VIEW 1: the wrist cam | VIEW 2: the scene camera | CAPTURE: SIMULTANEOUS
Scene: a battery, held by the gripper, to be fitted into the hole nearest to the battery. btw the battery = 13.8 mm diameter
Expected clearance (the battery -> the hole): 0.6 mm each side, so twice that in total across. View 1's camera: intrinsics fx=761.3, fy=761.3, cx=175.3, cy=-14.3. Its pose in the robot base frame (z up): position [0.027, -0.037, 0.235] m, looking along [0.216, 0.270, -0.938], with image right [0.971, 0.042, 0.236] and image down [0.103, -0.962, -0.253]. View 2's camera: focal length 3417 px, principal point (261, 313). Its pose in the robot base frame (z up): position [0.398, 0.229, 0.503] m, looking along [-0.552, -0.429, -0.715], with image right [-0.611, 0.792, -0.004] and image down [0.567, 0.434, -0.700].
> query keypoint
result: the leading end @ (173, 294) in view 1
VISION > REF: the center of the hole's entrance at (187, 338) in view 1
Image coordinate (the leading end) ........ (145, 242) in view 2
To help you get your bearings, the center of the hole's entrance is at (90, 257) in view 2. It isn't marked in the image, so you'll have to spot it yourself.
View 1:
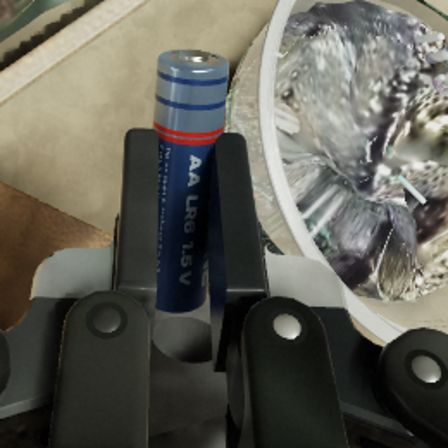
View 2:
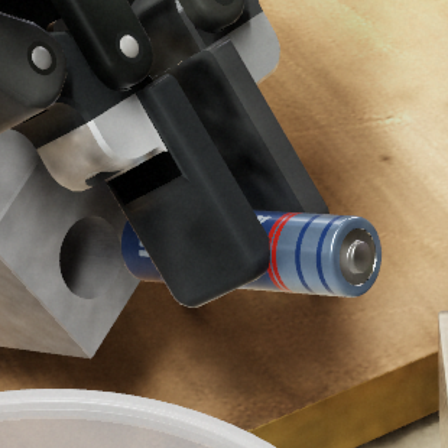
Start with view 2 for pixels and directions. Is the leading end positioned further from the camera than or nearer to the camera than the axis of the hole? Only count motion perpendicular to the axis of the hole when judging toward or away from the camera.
further
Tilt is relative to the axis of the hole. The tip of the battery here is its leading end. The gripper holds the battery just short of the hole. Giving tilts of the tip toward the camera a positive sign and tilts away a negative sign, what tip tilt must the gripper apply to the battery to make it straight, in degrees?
-3°
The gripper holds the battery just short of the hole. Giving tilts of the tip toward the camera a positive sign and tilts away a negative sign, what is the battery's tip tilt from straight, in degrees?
+3°
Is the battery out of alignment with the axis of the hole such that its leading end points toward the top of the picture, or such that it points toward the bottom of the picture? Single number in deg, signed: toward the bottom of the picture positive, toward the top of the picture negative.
1
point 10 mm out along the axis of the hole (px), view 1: (195, 294)
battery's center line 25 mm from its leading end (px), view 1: (183, 177)
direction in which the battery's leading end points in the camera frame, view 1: [-0.08, 0.98, 0.17]
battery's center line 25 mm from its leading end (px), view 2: (250, 249)
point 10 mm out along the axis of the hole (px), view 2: (128, 261)
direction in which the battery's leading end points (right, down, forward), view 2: [-0.75, -0.06, 0.66]
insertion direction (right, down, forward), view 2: [-0.71, -0.08, 0.70]
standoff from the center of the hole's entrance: 10.5 mm
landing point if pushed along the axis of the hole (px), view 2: (105, 238)
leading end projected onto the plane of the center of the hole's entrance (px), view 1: (166, 341)
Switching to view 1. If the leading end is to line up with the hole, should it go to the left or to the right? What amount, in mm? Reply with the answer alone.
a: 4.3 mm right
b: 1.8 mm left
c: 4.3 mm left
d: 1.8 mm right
a
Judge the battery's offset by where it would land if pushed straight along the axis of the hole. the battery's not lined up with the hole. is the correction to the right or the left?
to the right
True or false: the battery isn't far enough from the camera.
True
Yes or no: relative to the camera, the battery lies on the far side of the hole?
No
